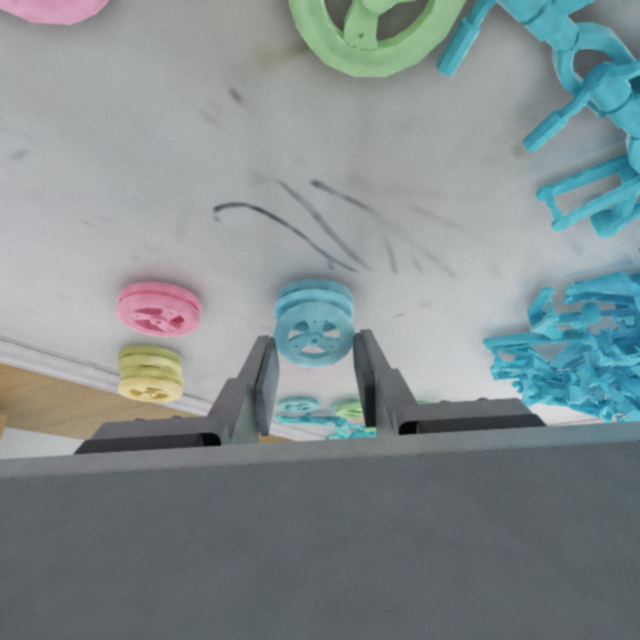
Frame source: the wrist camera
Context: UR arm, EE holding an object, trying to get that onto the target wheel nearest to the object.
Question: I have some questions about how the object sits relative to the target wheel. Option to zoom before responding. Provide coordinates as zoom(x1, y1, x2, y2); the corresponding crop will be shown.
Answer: zoom(240, 250, 370, 380)
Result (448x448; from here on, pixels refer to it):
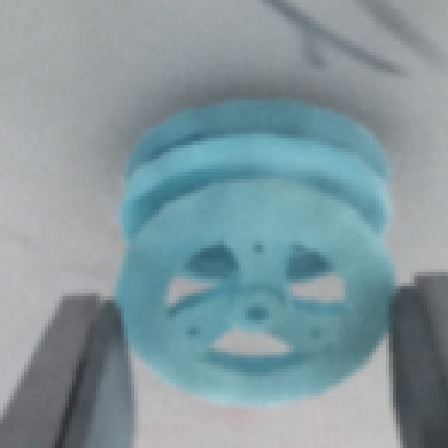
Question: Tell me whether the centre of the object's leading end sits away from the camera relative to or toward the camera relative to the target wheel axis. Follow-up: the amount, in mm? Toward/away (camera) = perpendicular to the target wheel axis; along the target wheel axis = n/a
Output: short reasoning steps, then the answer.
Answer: Leading end at (256, 284), target wheel at (254, 236)
Gap along the axis ≈ 5.7 mm
Pushed straight on, it lands at (255, 238)
Its miss has a component of 2.1 px away from the camera
Scale that way ≈ 4.14 px/mm
Offset = 2.1 / 4.14 = 0.5 mm
Final answer: Away, 0.5 mm
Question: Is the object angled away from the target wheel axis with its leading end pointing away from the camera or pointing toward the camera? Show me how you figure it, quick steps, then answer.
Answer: If it were straight, the object would be seen about 64° from end-on
It's seen about 40° from end-on
Its back end leans 64 - 40 = 24° toward the camera, so its leading end points away from the camera
Final answer: Away
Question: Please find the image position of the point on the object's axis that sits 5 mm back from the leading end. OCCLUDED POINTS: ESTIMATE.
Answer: (256, 313)
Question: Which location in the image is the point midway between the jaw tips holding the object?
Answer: (260, 350)
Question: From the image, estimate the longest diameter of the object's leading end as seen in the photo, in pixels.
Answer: 272 px
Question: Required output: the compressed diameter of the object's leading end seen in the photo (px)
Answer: 209 px
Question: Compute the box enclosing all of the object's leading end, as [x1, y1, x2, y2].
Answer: [119, 172, 391, 382]
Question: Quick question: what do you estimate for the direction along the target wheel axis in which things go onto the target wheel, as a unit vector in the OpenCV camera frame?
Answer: [-0.02, -0.89, 0.46]
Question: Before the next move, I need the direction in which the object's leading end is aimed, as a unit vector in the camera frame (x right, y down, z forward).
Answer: [-0.03, -0.62, 0.79]
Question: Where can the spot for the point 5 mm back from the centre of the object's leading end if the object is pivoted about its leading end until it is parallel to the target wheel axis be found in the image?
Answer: (256, 325)
